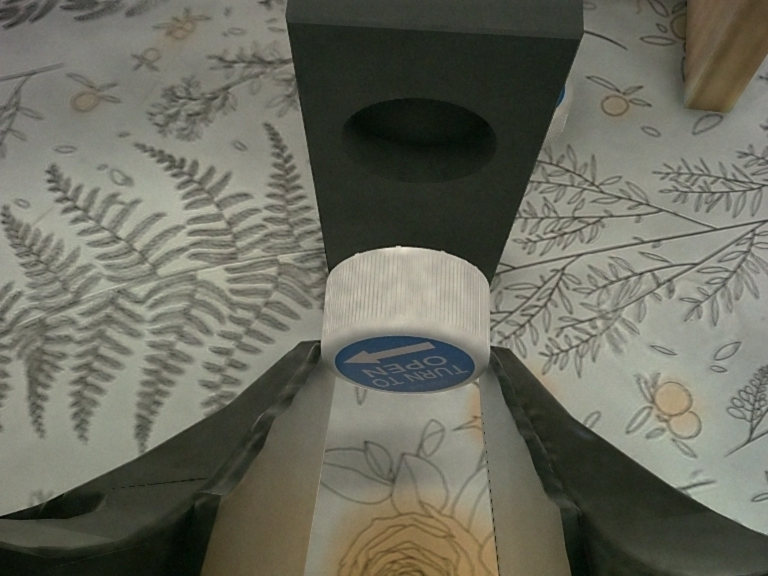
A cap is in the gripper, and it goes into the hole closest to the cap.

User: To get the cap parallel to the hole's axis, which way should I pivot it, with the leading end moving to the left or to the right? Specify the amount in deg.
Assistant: 1° right
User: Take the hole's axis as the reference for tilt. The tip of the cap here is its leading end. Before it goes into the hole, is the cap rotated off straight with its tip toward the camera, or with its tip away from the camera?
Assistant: It's rotated with its tip away from the camera.
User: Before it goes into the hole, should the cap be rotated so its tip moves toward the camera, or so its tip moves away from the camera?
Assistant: It should be rotated so its tip moves toward the camera.
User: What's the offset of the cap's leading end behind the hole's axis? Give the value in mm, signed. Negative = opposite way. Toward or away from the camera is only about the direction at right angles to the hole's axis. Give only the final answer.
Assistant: -0.3
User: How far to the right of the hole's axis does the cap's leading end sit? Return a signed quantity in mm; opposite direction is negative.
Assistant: -0.3
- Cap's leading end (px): (407, 289)
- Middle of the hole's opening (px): (418, 144)
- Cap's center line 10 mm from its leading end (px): (405, 337)
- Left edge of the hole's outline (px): (340, 140)
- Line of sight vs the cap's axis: 61°
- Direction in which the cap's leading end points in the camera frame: [0.05, -0.87, 0.49]
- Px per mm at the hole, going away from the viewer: 2.7
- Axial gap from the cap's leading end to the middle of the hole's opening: 31.3 mm
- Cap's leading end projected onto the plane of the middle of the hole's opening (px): (416, 143)
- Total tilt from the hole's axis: 8°
